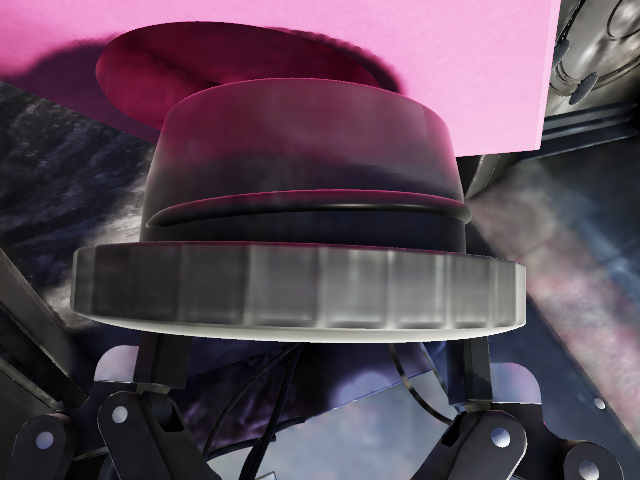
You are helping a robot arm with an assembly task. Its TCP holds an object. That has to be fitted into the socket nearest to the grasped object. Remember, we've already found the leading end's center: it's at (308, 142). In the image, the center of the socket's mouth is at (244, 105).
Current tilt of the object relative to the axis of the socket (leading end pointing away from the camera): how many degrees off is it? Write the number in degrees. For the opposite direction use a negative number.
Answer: 1
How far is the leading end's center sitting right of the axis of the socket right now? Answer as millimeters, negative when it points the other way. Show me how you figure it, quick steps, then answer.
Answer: Leading end at (308, 142), socket at (244, 105)
Gap along the axis ≈ 13.6 mm
Pushed straight in, it lands at (310, 87)
Its miss has a component of 64.7 px right
Scale that way ≈ 3.98 px/mm
Offset = 64.7 / 3.98 = 16.3 mm
=> 16.3
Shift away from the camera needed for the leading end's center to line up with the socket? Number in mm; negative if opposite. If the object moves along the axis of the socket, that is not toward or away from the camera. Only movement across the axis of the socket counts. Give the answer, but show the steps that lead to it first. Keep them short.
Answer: Leading end at (308, 142), socket at (244, 105)
Gap along the axis ≈ 13.6 mm
Pushed straight in, it lands at (310, 87)
Its miss has a component of 24.2 px toward the camera
Scale that way ≈ 1.69 px/mm
Offset = 24.2 / 1.69 = 14.3 mm
=> 14.3
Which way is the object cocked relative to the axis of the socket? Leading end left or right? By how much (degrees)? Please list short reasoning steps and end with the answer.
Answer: Leading end at (308, 142)
30 mm back along its center line: (303, 269)
If it were straight, that would be at (302, 269)
The difference has a component of 0.8 px right
At about 4.37 px/mm, that's 0.8 / 4.37 = 0.2 mm
Its tail end leans asin(0.2 / 30) = 0° that way
=> 0°
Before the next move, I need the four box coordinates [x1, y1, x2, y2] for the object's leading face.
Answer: [163, 75, 450, 178]
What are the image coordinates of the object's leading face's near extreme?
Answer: (327, 76)
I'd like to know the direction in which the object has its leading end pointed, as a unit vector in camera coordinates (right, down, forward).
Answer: [0.03, -0.99, 0.12]
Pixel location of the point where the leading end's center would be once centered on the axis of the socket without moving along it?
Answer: (241, 155)
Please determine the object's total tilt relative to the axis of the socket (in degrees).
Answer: 1
